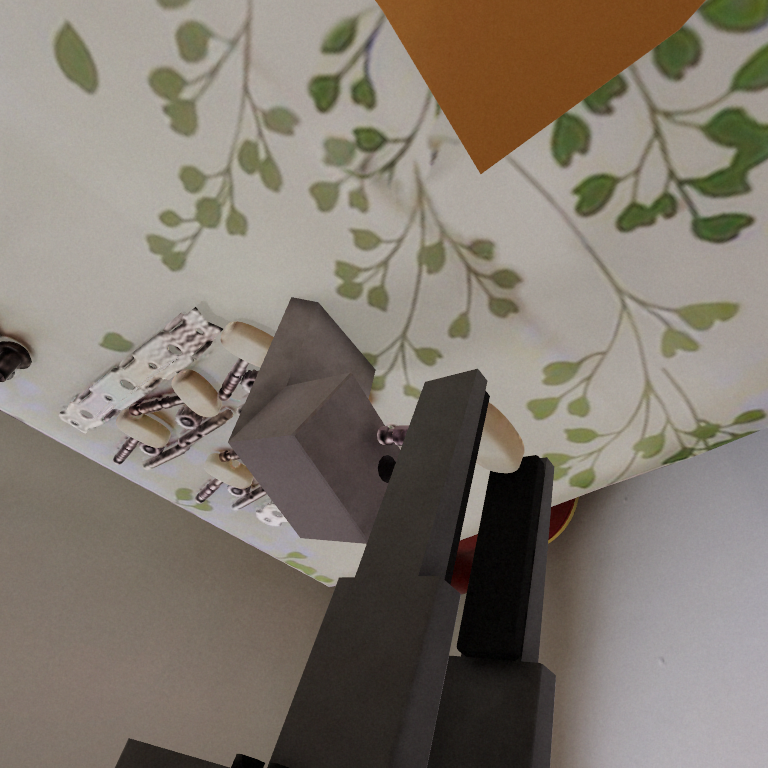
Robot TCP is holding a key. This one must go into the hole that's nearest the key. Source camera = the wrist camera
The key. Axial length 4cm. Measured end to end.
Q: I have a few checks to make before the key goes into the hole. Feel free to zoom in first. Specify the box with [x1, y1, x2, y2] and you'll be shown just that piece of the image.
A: [280, 370, 430, 520]
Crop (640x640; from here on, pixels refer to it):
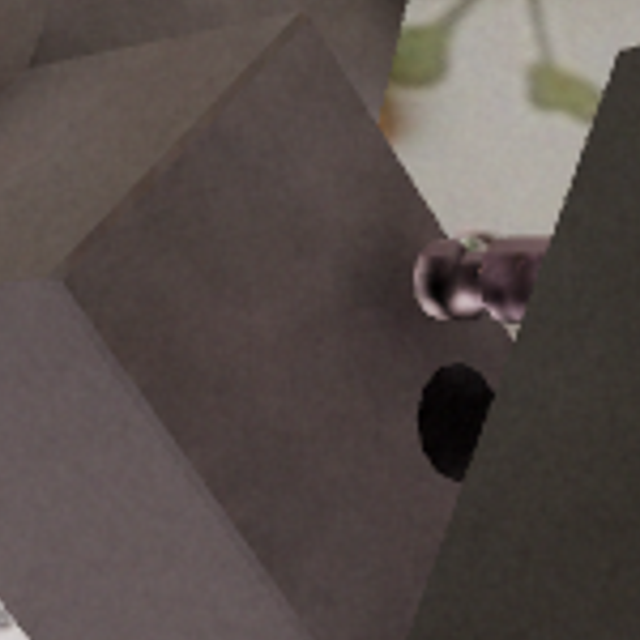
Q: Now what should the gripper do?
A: Tilt the key's tail end 4° up in the image, pivoting on its leading end. Shift the key 9 mm down in the image and 2 mm farther from the camera. Then slide it straight in.
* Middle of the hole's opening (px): (459, 421)
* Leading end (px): (441, 278)
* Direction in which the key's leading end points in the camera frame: [-0.71, 0.06, 0.70]
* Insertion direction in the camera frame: [-0.70, 0.13, 0.70]
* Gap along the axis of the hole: 1 mm
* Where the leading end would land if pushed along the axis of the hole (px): (431, 279)
